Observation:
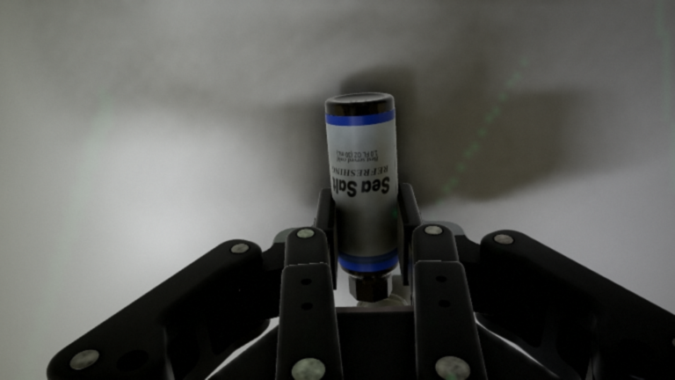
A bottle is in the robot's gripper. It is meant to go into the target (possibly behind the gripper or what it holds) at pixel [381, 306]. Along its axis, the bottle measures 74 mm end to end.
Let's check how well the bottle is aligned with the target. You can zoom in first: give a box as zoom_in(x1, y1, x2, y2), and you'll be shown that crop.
zoom_in(220, 140, 430, 350)
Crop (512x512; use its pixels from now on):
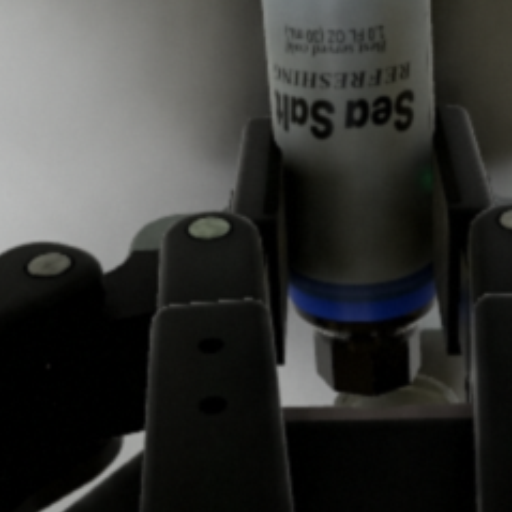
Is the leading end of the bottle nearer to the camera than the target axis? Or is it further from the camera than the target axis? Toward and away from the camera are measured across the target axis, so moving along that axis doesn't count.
Nearer
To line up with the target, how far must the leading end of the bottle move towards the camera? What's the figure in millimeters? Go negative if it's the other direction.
-1.9
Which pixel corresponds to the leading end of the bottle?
[368, 368]
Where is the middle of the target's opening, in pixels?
[395, 404]
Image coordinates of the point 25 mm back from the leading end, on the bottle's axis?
[359, 224]
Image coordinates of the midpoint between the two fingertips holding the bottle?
[356, 166]
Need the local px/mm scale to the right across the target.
6.2
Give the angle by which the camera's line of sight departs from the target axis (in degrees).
57°
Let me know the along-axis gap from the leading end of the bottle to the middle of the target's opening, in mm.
8.2 mm
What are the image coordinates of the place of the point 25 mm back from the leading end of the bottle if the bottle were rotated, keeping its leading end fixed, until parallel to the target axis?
[360, 224]
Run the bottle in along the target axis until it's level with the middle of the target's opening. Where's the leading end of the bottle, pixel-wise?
[371, 412]
